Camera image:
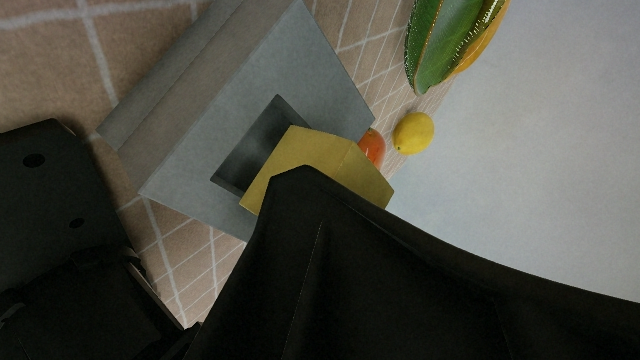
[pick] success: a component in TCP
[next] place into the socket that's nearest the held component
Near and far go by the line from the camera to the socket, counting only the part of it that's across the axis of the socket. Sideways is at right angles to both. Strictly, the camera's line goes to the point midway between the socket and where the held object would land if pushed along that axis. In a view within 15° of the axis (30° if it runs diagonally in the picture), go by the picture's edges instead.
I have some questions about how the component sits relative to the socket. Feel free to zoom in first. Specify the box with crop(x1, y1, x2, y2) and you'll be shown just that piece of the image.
crop(140, 40, 400, 300)
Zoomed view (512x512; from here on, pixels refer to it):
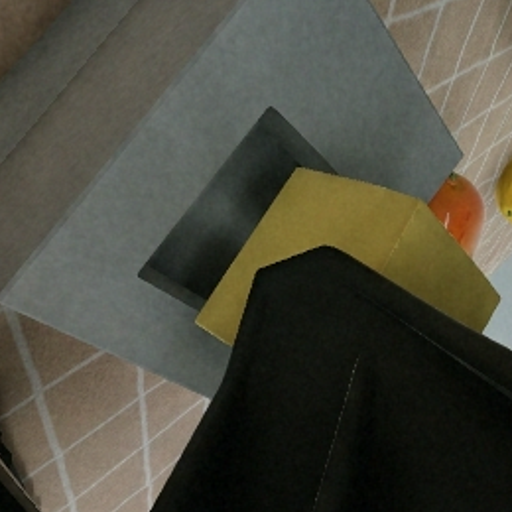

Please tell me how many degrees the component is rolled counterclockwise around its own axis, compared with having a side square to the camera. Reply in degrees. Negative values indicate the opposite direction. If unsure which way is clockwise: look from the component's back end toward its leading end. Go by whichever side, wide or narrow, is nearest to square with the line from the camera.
-11

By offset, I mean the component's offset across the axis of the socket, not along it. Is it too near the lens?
No

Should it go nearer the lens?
Yes

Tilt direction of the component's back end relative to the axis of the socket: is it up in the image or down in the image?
up

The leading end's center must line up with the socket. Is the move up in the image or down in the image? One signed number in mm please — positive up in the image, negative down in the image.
+4
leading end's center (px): (300, 282)
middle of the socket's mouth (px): (272, 241)
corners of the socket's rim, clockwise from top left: (273, 101), (376, 216), (270, 355), (135, 274)
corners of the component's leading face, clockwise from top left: (296, 161), (383, 252), (303, 386), (191, 320)
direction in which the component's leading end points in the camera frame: [-0.69, -0.27, 0.67]
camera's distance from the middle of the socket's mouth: 12.3 cm
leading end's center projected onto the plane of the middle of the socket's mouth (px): (286, 272)
